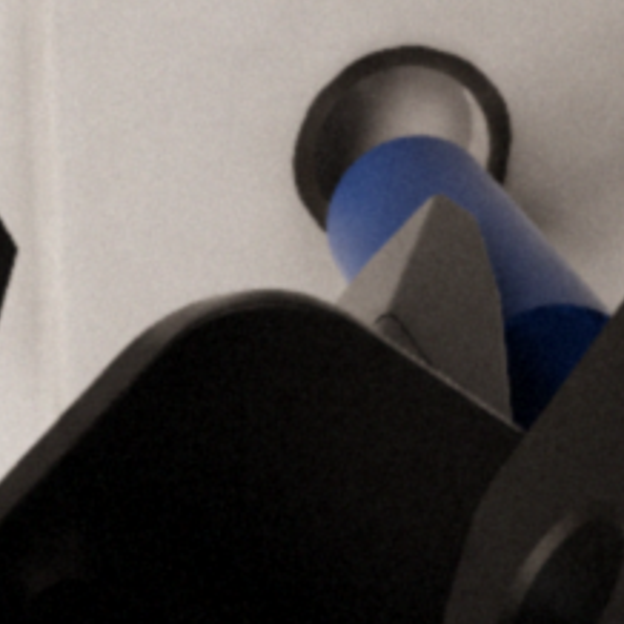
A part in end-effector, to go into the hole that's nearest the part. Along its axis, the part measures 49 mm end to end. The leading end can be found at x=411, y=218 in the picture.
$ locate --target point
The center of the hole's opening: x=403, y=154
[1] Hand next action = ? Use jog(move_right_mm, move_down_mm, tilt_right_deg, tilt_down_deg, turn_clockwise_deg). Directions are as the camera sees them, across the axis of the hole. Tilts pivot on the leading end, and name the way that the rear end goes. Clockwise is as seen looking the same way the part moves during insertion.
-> jog(0.7, -4.2, 0, 0, 0)
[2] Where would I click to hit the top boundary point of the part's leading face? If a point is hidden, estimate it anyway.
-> x=410, y=134
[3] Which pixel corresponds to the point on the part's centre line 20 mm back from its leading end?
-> x=462, y=287
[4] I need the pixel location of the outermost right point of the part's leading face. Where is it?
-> x=495, y=210
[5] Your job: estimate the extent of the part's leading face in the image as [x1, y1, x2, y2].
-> [325, 133, 495, 303]
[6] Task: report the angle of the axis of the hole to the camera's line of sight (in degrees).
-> 20
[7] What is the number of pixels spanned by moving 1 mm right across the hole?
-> 10.4
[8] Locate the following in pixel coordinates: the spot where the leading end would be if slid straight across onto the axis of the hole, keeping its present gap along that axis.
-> x=418, y=173
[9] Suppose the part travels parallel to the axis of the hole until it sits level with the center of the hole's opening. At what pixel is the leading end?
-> x=396, y=198
